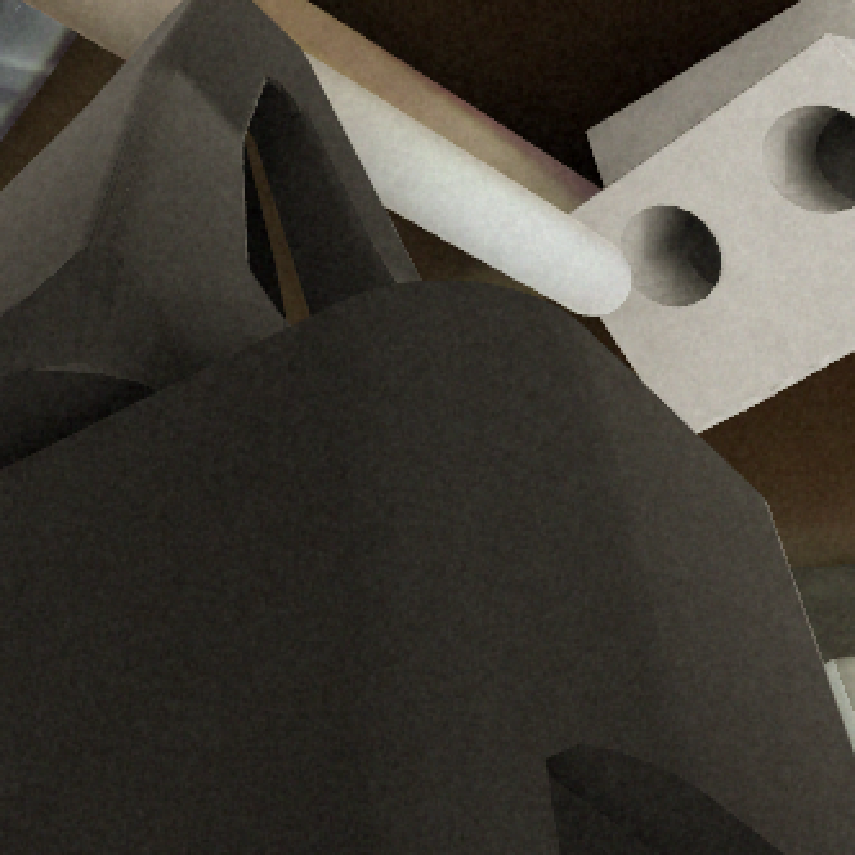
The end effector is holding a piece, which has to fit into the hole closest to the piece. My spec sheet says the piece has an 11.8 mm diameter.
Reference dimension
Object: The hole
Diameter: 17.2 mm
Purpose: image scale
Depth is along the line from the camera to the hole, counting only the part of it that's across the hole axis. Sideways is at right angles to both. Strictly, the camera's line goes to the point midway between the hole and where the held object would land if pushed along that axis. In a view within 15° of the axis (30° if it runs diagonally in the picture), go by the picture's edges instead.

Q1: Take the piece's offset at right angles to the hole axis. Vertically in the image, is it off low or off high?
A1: Low

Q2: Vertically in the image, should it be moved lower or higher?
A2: Higher

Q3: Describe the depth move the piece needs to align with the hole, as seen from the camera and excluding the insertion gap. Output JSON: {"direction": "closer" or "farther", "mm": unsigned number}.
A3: {"direction": "farther", "mm": 1.7}

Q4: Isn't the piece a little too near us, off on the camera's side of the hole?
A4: Yes

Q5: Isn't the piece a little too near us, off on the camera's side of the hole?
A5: Yes

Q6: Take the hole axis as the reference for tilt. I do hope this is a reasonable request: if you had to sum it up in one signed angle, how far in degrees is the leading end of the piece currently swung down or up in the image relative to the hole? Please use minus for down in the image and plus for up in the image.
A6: -19.3°

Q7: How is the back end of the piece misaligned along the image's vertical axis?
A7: Tilted up

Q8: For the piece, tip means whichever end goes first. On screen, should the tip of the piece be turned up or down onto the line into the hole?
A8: up
